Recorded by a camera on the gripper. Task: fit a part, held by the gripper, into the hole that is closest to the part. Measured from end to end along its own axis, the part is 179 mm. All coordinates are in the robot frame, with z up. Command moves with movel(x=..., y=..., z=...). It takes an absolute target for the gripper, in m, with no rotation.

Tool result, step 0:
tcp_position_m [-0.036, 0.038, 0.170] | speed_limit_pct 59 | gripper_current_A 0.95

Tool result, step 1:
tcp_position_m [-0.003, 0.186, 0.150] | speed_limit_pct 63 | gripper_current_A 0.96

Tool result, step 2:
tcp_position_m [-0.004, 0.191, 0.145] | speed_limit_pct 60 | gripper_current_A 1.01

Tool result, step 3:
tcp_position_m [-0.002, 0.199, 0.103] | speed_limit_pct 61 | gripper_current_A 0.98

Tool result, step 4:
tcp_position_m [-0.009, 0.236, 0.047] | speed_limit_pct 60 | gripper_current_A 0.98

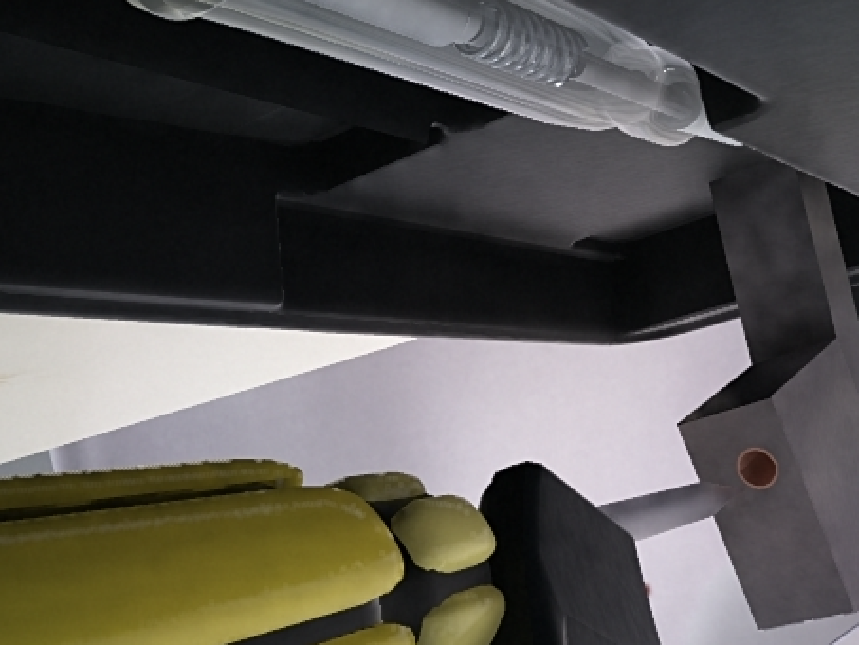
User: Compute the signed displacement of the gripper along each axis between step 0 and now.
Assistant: [0.027, 0.198, -0.123]
